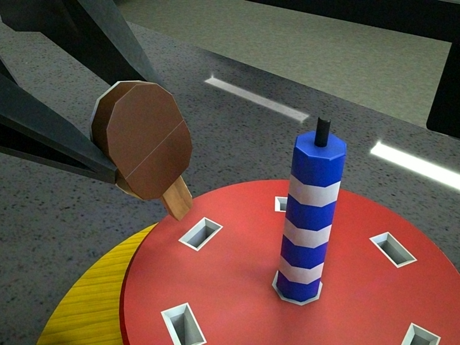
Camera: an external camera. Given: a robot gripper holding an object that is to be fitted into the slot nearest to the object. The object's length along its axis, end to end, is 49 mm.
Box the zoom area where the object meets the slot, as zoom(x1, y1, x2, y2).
zoom(80, 120, 240, 280)
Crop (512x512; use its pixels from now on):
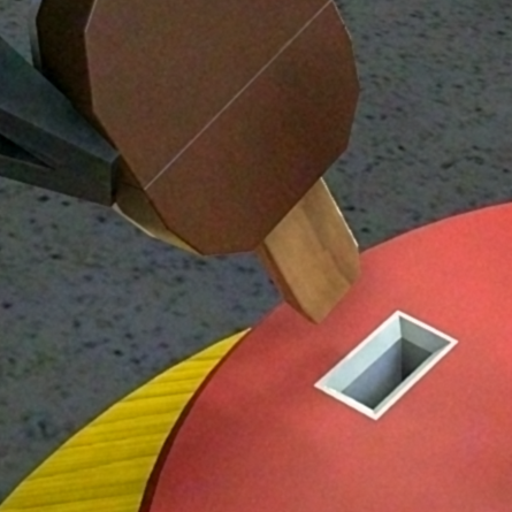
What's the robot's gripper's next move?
Swing the object's back end 19.9° to the right and 3.6° further from the camera, pivoting on its leading end. Roll it 2.6° anticlockwise, as seen from its back end. Shift the object 5 mm to the right and 3 mm nearer to the camera. Then push it straight in.
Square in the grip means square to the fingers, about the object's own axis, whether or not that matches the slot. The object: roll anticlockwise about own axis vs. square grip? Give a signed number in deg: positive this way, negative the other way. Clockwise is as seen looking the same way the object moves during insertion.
-2.2
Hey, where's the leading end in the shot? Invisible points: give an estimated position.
[336, 298]
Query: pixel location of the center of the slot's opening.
[387, 363]
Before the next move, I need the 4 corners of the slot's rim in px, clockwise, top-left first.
[328, 384], [399, 320], [444, 342], [374, 409]
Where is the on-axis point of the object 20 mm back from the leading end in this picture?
[257, 160]
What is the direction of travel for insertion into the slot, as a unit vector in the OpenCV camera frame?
[-0.03, 0.80, 0.60]
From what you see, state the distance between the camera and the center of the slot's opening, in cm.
15.9 cm
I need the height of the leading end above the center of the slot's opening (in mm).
6
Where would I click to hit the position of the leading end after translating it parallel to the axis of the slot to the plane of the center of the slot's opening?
[338, 342]
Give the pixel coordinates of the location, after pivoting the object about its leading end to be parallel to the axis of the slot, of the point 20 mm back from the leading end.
[330, 140]
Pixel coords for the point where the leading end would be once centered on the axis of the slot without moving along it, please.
[386, 318]
